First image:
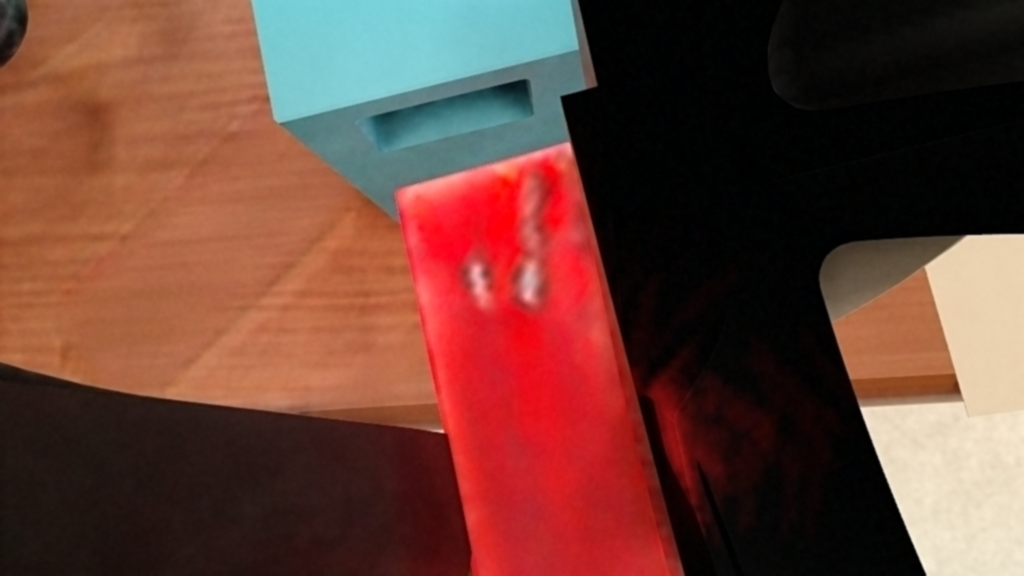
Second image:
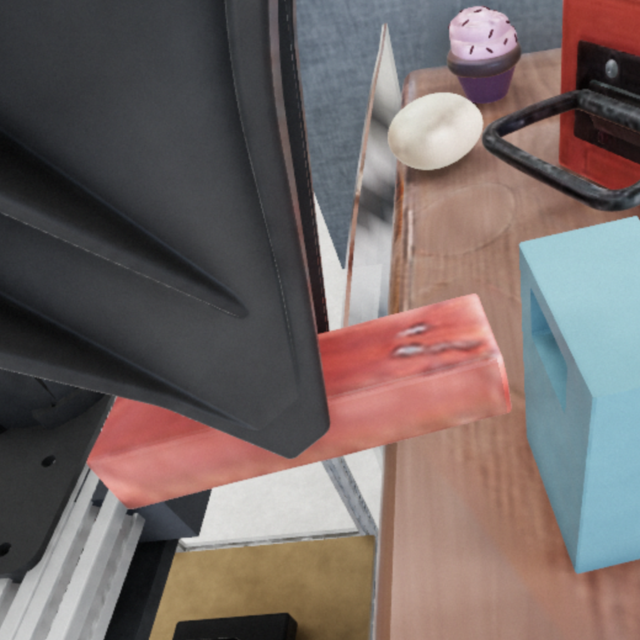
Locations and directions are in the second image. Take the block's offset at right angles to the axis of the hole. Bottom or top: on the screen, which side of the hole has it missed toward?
top

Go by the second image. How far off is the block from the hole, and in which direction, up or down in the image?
2.6 mm up

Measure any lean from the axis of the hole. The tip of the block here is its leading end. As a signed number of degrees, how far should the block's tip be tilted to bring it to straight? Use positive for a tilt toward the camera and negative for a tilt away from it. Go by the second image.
-2°

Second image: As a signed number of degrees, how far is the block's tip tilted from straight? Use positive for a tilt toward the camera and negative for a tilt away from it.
+2°

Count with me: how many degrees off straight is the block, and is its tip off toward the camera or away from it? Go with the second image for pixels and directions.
2 degrees, toward the camera.

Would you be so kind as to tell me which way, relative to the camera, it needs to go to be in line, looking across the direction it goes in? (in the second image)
Away from the camera

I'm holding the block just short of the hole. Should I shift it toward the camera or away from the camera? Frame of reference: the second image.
I should shift it away from the camera.

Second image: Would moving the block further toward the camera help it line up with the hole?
No
